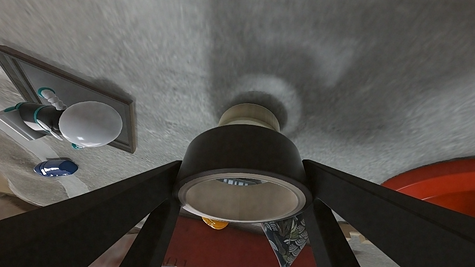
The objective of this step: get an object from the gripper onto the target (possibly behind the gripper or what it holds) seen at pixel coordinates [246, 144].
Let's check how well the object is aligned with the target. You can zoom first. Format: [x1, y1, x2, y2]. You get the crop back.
[150, 60, 330, 240]
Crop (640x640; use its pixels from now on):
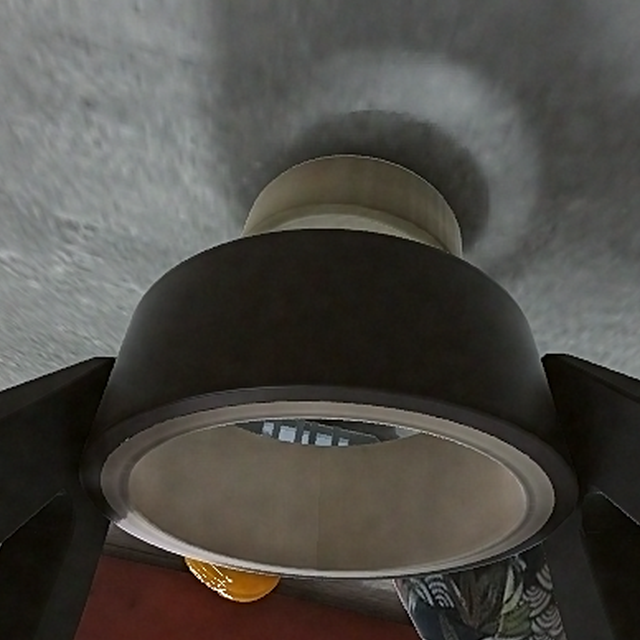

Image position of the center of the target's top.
[343, 300]

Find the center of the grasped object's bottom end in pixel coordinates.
[327, 372]

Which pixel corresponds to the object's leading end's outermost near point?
[349, 226]

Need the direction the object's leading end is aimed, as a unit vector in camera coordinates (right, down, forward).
[0.05, -0.71, 0.71]

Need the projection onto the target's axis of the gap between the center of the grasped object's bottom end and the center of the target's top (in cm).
1.08 cm

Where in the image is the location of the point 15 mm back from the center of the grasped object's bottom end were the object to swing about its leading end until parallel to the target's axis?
[309, 491]

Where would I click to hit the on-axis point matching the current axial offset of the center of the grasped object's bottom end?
[334, 364]

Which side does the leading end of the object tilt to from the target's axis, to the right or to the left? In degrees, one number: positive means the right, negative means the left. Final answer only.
-6

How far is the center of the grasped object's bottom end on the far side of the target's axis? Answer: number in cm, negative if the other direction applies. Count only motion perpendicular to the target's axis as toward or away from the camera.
0.18

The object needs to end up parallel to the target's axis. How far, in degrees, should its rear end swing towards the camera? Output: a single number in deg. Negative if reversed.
1

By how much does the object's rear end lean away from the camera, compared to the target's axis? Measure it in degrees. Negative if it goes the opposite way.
1
